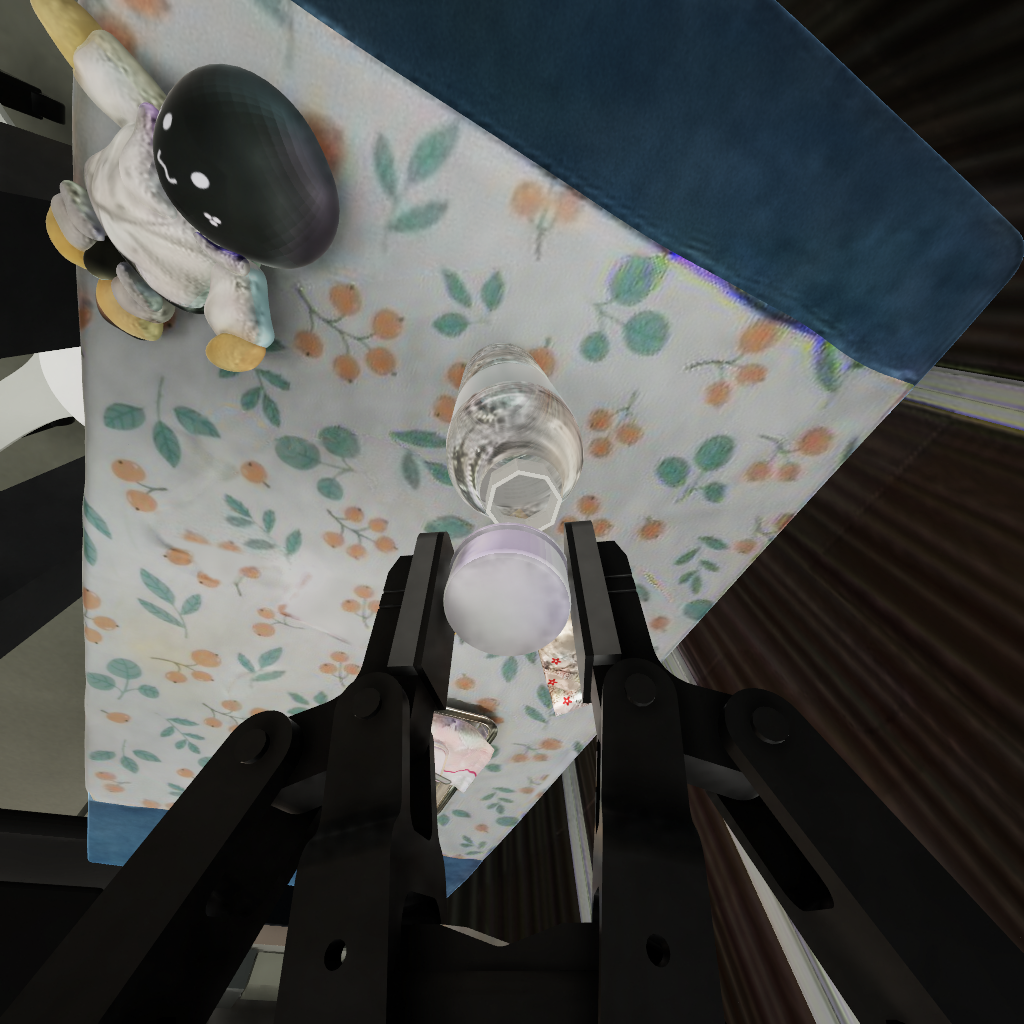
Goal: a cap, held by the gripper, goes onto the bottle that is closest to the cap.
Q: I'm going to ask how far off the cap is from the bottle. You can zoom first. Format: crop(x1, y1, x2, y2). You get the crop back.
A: crop(380, 400, 640, 660)
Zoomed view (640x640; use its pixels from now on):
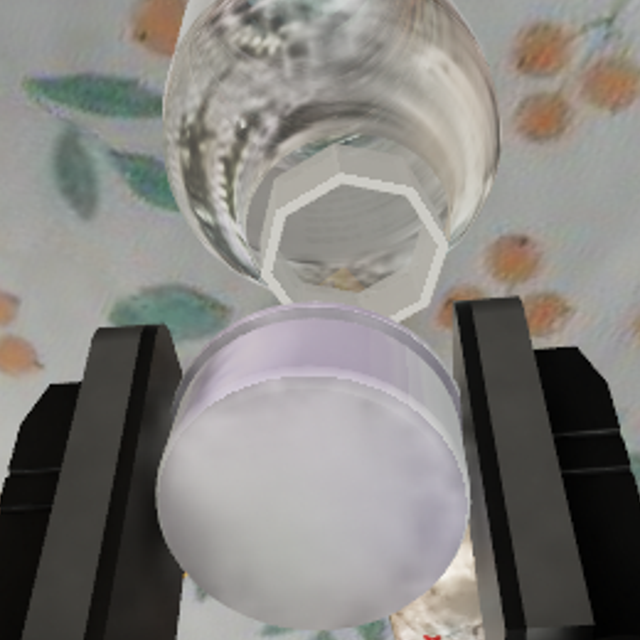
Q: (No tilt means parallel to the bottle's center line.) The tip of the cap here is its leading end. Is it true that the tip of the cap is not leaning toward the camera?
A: Yes
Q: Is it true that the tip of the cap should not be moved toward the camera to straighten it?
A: No
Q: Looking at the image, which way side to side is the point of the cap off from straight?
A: Right
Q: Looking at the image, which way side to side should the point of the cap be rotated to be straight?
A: Left
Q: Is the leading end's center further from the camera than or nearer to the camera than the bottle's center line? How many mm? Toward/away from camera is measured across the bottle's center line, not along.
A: further, 1 mm
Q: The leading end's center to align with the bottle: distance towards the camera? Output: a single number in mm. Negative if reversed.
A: 1
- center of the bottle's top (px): [354, 259]
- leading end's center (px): [318, 434]
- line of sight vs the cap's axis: 32.4°
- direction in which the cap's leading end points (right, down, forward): [0.03, -0.40, 0.92]
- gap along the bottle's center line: 35 mm
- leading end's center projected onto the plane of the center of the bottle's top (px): [305, 275]
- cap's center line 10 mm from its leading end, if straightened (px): [323, 497]
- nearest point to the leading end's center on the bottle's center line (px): [382, 415]
